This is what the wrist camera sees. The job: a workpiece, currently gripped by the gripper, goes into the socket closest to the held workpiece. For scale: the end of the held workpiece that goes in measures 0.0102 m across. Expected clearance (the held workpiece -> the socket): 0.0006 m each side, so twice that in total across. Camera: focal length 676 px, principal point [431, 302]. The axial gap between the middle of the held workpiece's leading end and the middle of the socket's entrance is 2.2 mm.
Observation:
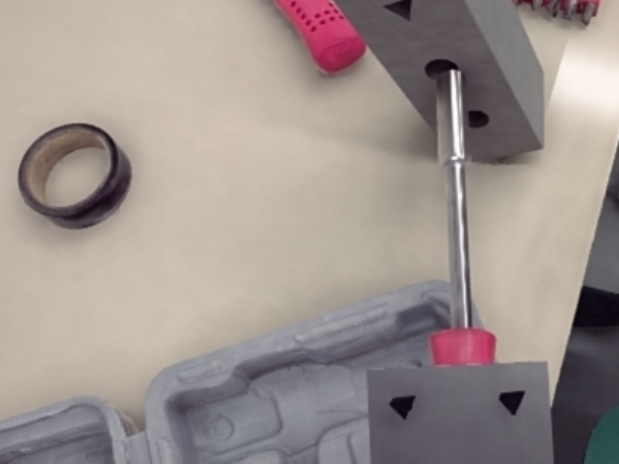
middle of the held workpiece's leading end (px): [451, 79]
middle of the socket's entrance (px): [441, 70]
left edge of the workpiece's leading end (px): [436, 79]
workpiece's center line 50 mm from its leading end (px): [457, 215]
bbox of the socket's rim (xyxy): [424, 58, 459, 81]
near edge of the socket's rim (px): [442, 58]
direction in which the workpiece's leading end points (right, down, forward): [-0.03, -0.94, 0.33]
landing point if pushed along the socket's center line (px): [451, 73]
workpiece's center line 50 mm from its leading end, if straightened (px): [444, 216]
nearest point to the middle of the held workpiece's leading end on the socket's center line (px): [441, 75]
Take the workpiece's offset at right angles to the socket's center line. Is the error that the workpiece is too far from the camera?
Yes
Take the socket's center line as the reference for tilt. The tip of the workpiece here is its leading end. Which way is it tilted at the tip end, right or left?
left
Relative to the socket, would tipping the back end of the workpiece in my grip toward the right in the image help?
No
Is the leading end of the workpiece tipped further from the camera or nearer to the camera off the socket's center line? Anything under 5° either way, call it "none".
none
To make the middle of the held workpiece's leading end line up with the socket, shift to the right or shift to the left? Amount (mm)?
left, 3 mm
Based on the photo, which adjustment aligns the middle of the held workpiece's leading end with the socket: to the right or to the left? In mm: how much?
left, 3 mm
